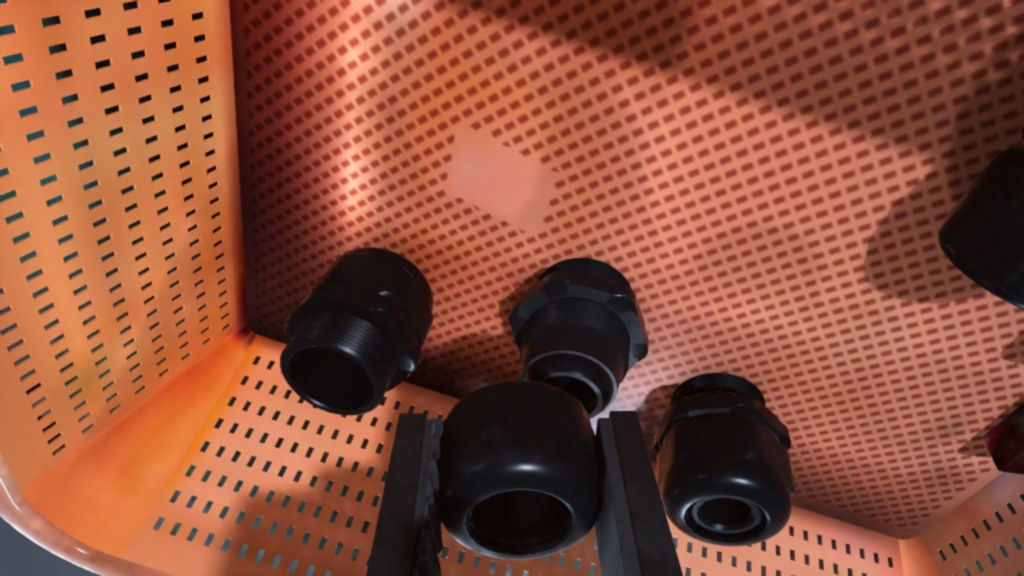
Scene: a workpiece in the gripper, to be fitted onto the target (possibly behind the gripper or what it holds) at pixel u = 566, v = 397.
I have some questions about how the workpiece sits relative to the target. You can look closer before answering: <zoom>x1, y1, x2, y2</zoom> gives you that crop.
<zoom>400, 286, 690, 576</zoom>
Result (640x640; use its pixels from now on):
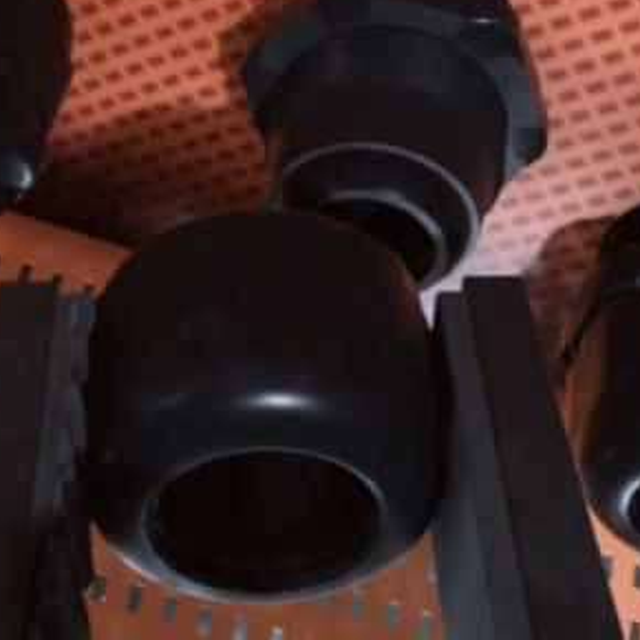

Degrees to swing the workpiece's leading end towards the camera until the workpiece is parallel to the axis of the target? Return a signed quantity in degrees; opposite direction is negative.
4

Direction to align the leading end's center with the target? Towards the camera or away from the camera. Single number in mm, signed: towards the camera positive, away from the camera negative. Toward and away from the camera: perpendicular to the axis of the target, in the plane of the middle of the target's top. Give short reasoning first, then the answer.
Leading end at x=259, y=323, target at x=368, y=246
Gap along the axis ≈ 15.8 mm
Pushed straight on, it lands at x=282, y=224
Its miss has a component of 3.3 px towards the camera
Scale that way ≈ 5.36 px/mm
Offset = 3.3 / 5.36 = 0.6 mm
Answer: -0.6

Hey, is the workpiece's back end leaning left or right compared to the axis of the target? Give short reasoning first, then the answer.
Leading end at x=259, y=323
20 mm back along its center line: x=264, y=469
If it were straight, that would be at x=223, y=471
The difference has a component of 39.5 px right
At about 9.48 px/mm, that's 39.5 / 9.48 = 4.2 mm
Its back end leans asin(4.2 / 20) = 12° that way, so its leading end points left
Answer: Right
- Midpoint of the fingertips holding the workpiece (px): x=260, y=369
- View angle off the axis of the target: 48 degrees
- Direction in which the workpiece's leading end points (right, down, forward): [-0.02, -0.58, 0.81]
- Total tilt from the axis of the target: 13 degrees
